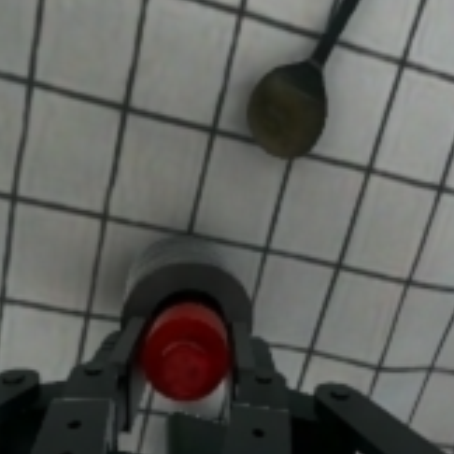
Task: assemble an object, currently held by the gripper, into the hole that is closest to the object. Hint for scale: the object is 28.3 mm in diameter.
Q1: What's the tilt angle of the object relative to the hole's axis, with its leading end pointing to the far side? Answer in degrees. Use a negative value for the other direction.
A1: 11.4

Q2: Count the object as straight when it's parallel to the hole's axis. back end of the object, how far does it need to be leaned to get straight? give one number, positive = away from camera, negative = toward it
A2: +11.4°

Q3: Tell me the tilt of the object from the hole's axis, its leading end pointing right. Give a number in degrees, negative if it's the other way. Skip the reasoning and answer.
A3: 6.1

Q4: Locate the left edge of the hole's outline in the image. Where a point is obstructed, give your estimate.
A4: (149, 332)

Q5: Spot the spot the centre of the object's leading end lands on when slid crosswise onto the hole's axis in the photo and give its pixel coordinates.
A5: (189, 334)

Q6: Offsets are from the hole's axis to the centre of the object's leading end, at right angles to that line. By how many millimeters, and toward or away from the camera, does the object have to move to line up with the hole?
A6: 2.6 mm toward the camera.

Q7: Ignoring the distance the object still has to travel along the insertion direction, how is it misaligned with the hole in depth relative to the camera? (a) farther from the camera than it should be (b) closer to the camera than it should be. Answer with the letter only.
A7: a

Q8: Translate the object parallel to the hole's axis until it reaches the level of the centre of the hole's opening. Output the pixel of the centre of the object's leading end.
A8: (187, 331)

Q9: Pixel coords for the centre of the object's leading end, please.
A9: (189, 340)

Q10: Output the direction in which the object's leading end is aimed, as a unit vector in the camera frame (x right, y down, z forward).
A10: [0.00, -0.09, 1.00]

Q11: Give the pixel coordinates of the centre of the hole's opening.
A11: (188, 325)

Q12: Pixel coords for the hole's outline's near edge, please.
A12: (182, 289)
